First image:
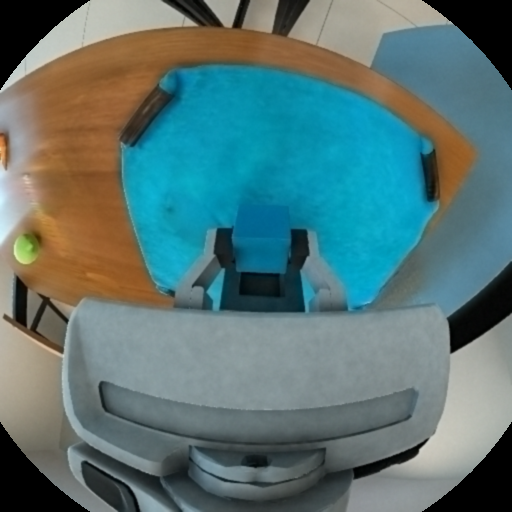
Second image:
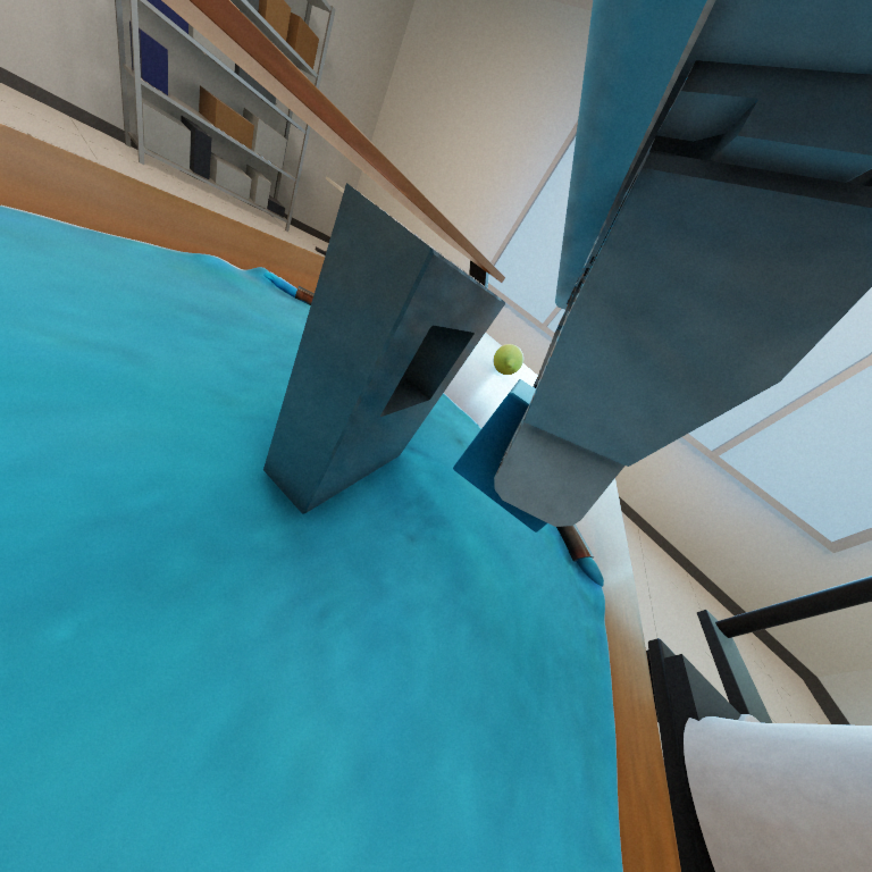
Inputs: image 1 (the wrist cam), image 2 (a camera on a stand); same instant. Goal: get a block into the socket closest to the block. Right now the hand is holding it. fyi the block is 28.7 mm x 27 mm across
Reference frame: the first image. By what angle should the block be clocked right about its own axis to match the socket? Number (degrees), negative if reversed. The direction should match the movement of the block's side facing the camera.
+2
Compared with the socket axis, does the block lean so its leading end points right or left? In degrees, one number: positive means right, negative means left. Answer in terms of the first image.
+4
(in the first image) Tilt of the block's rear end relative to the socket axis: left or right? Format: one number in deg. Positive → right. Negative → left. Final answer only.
-4
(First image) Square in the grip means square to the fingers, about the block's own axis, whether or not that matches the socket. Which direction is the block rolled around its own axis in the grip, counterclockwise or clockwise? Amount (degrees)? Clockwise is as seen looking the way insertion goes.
2 degrees clockwise
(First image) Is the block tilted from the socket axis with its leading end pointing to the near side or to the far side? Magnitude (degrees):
4 degrees to the far side
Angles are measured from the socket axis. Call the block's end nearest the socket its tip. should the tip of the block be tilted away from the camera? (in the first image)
no
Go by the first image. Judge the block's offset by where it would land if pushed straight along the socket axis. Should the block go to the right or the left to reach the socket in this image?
The right
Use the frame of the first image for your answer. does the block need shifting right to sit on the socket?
yes
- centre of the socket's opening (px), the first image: (262, 278)
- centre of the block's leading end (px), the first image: (261, 255)
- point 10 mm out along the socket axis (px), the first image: (263, 269)
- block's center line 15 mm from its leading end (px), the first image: (262, 238)
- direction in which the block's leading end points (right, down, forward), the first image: [0.01, 0.63, 0.78]
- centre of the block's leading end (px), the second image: (488, 420)
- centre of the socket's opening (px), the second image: (430, 372)
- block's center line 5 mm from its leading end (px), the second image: (501, 429)
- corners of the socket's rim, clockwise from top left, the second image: (431, 324), (475, 332), (429, 399), (379, 417)
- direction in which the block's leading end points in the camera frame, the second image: [-0.79, -0.60, 0.12]
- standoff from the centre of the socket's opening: 23.3 mm
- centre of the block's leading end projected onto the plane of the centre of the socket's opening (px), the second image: (433, 372)
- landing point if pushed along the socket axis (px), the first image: (258, 277)
